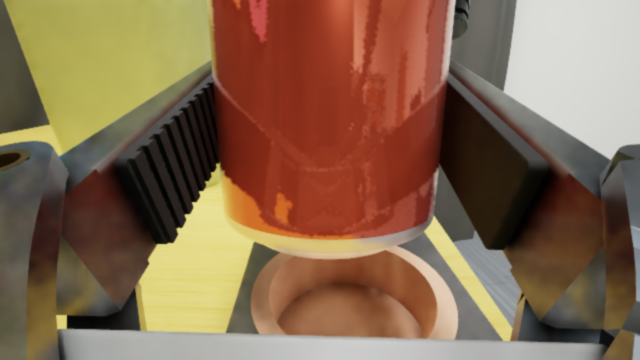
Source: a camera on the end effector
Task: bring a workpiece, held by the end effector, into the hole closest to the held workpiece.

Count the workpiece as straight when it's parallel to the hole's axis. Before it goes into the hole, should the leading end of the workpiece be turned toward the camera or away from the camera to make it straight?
away
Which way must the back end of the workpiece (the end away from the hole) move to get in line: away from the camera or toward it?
Toward it
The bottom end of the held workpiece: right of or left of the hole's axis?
Left
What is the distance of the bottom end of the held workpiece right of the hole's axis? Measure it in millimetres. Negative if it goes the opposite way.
-9.5
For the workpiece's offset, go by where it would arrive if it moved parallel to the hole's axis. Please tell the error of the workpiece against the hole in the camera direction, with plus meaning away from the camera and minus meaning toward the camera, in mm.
-11.9 mm
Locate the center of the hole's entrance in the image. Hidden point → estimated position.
[351, 287]
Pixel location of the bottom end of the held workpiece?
[327, 224]
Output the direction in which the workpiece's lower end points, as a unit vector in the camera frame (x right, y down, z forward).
[-0.01, 0.97, 0.23]
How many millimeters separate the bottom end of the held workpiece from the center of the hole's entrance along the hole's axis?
35.4 mm
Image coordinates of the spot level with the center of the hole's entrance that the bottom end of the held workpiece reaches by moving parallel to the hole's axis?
[325, 307]
